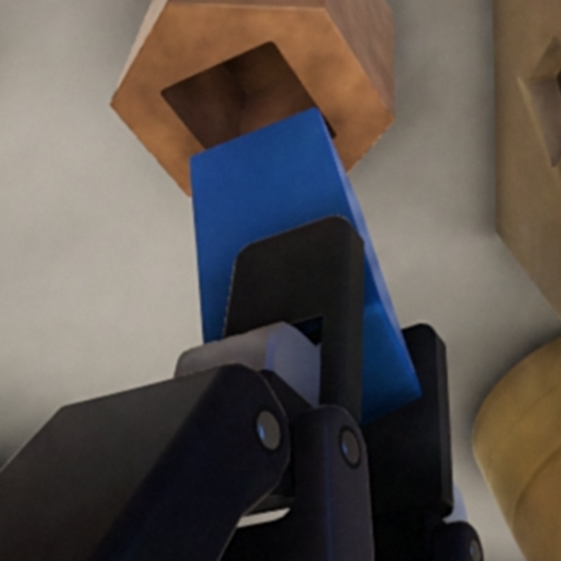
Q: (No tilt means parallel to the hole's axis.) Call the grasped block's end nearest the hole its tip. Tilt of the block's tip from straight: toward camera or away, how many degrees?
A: Away, 9°
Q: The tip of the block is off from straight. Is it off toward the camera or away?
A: away
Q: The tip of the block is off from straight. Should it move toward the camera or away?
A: toward
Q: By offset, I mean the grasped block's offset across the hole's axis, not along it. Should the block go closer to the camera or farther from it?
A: Closer
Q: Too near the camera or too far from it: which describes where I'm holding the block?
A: Too far from it.
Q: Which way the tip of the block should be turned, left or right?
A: It should be turned to the right.
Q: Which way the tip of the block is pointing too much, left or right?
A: It points too much to the left.
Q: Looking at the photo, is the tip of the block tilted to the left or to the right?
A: To the left.
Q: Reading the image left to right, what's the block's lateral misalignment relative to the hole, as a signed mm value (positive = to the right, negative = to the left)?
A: +9 mm
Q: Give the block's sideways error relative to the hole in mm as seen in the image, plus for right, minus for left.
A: +9 mm
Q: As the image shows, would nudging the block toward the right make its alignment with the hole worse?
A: Yes
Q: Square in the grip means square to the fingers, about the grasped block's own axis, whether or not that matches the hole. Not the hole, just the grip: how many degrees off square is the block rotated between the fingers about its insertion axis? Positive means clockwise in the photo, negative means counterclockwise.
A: 10°
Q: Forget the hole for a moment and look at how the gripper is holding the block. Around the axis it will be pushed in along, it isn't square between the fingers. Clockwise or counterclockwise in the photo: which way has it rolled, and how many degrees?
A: clockwise, 10 degrees
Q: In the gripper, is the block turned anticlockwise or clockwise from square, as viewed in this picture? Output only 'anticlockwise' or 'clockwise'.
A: clockwise
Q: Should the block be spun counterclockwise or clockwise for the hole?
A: Counterclockwise
